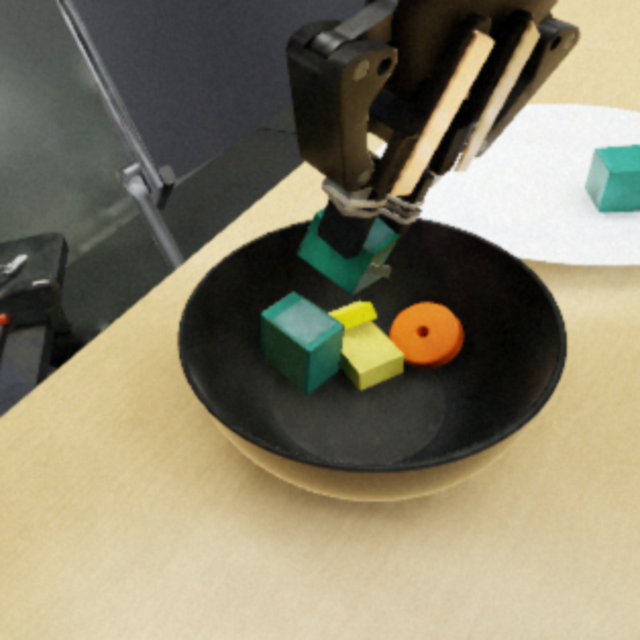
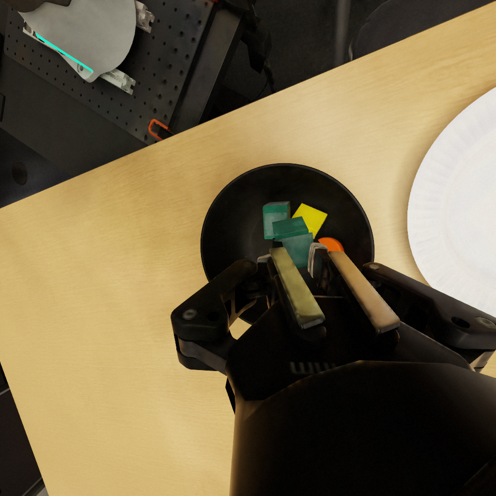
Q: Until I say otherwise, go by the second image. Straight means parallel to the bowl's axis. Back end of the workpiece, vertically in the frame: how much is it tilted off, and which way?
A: 19.6°, down
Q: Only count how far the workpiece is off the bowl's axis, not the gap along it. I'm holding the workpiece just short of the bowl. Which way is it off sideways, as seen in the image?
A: Right.
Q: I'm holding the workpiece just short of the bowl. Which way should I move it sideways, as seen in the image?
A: Left.
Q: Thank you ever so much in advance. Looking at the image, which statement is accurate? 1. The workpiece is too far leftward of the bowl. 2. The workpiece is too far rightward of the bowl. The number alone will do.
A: 2
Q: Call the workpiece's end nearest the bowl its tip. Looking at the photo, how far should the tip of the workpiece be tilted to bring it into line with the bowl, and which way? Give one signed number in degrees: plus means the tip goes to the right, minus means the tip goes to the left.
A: 13.8°
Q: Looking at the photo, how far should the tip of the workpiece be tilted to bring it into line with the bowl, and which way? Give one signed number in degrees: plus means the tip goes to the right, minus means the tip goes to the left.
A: 13.8°
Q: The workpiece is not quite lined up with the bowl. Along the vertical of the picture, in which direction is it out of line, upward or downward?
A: Upward
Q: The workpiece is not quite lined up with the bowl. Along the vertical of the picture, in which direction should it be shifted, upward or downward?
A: Downward
